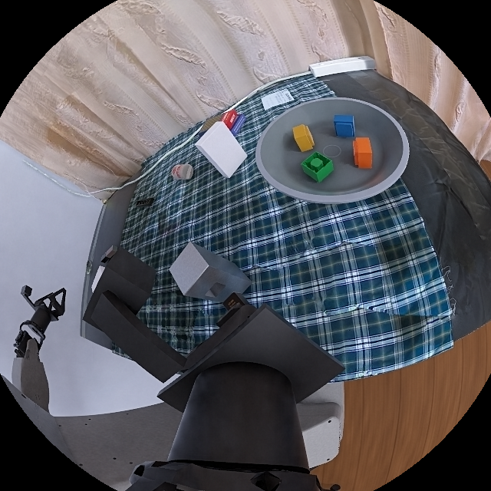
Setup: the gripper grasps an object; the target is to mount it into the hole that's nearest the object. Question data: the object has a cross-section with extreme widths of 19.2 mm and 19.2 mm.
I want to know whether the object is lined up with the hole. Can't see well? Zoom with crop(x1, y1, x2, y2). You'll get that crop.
crop(180, 230, 280, 330)
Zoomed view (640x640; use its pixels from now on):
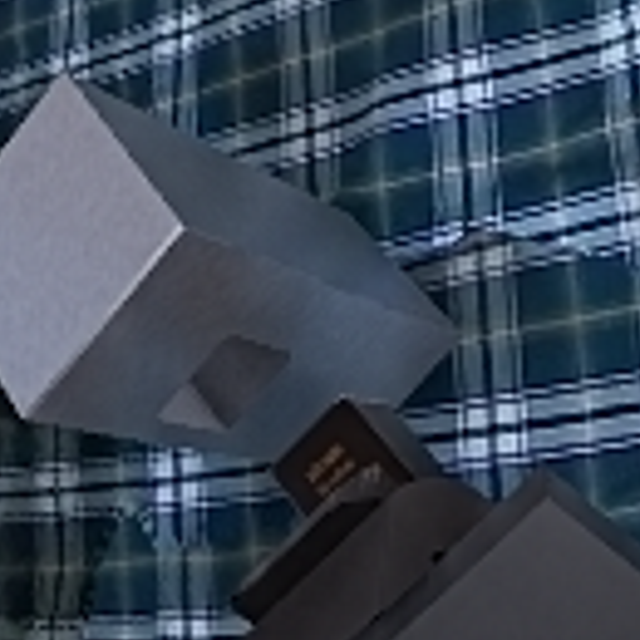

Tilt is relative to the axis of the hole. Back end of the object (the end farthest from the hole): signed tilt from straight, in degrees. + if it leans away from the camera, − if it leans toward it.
7°

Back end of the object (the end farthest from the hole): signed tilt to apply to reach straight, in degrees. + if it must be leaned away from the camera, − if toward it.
-7°

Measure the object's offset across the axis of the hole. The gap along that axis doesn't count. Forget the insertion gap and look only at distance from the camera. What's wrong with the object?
Too far from the camera.

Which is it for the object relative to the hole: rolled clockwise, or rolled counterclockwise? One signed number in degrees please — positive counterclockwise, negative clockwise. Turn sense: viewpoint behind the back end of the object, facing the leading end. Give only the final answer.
-1

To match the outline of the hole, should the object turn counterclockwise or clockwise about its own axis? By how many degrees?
counterclockwise, 1°

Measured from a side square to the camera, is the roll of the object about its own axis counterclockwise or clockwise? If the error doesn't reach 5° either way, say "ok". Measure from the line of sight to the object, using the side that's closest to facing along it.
counterclockwise
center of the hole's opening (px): (226, 385)
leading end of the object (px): (326, 432)
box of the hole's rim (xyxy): [154, 333, 295, 432]
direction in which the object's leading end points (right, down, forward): [-0.62, -0.63, 0.47]
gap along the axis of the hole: 16.4 mm
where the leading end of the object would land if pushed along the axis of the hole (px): (273, 367)
